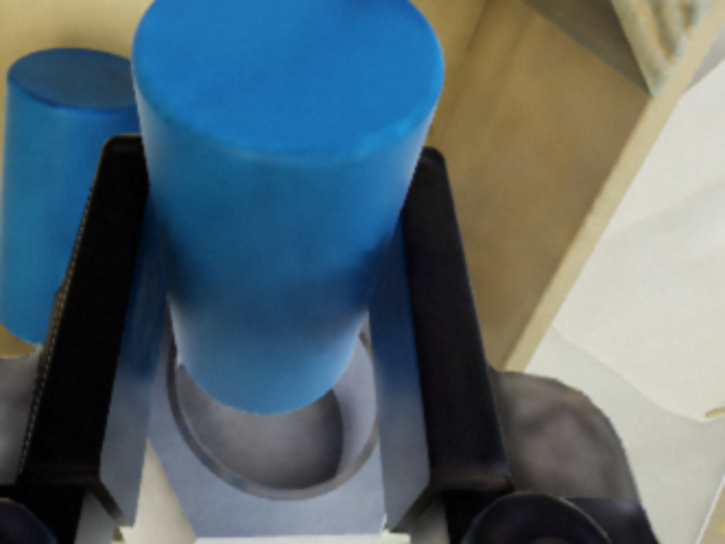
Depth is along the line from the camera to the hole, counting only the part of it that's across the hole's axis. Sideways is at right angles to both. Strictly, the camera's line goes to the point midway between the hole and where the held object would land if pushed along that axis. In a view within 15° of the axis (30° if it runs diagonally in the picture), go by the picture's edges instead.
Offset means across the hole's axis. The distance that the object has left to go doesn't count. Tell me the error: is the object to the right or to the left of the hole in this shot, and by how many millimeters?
To the left, 6 millimeters
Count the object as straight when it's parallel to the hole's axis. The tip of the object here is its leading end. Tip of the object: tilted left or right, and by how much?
Right by 9°
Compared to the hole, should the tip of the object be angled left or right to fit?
Left.
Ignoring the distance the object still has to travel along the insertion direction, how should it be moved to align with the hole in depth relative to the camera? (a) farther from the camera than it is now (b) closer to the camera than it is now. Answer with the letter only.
b
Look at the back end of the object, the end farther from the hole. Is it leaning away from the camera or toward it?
Toward it
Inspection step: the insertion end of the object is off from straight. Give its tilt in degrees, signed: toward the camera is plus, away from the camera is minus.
-9°
